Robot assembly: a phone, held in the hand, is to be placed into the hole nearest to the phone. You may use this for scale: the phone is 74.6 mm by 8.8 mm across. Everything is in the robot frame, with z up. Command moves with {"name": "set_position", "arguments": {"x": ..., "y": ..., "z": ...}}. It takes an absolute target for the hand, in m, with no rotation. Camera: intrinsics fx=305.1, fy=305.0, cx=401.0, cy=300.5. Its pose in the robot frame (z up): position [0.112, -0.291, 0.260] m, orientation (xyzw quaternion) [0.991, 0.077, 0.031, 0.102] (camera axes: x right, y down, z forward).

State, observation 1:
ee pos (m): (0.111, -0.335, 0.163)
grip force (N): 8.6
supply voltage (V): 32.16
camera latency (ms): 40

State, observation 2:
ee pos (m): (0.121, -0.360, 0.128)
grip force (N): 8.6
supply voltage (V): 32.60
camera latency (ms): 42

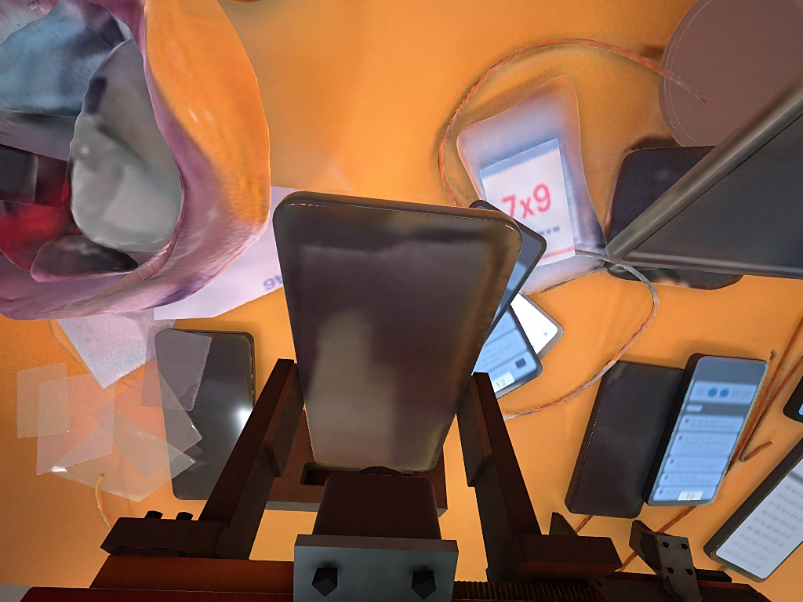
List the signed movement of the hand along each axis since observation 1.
(0.010, -0.025, -0.035)
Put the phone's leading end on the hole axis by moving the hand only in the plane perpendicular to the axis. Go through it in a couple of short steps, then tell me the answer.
Now at (0.121, -0.360, 0.128)
Move by (-0.009, -0.001, 0.001)
x: 0.121 - 0.009 = 0.112
y: -0.360 - 0.001 = -0.361
z: 0.128 + 0.001 = 0.129
=> {"name": "set_position", "arguments": {"x": 0.112, "y": -0.361, "z": 0.129}}
